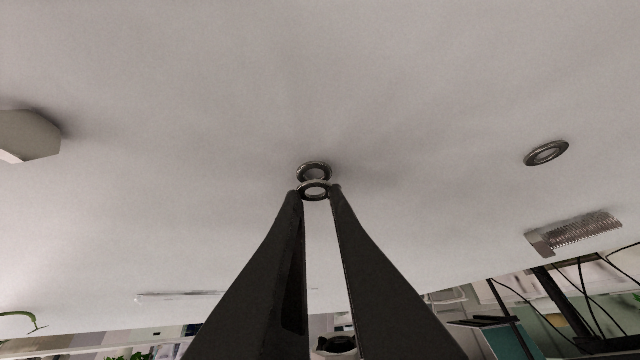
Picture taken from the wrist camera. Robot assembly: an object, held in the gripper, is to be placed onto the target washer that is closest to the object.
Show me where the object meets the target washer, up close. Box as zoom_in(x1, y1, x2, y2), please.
zoom_in(270, 140, 370, 240)
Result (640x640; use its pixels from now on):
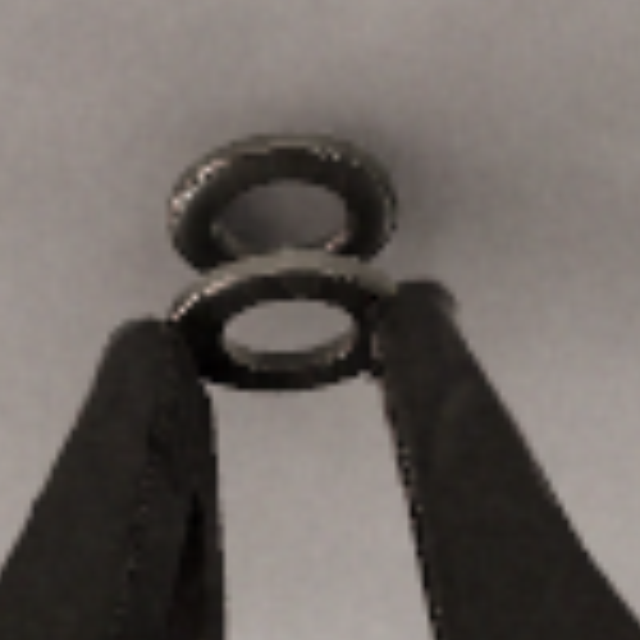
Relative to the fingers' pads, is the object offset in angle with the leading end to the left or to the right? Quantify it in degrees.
Unclear from this view: probably between 35° left and 26° right. A closer look or another angle would help.
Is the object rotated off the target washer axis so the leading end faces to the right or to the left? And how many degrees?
0°
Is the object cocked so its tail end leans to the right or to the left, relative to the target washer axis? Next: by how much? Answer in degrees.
0°
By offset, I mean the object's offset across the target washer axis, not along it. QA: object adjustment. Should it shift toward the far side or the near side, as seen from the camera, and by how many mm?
Near side, 2 mm
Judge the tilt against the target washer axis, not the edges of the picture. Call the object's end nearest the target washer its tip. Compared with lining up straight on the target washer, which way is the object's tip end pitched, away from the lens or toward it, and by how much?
Toward the lens, 3°
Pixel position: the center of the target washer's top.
(284, 226)
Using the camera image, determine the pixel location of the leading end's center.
(287, 317)
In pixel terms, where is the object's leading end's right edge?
(406, 306)
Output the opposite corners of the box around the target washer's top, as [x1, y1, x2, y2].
[166, 149, 400, 294]
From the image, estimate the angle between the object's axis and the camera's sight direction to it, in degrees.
59°
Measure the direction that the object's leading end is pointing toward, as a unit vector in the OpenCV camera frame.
[-0.09, -0.83, 0.56]
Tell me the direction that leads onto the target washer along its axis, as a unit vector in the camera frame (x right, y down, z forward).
[-0.09, -0.79, 0.60]
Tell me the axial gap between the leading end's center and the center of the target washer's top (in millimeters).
8 mm
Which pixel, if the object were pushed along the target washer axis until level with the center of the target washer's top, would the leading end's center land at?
(280, 242)
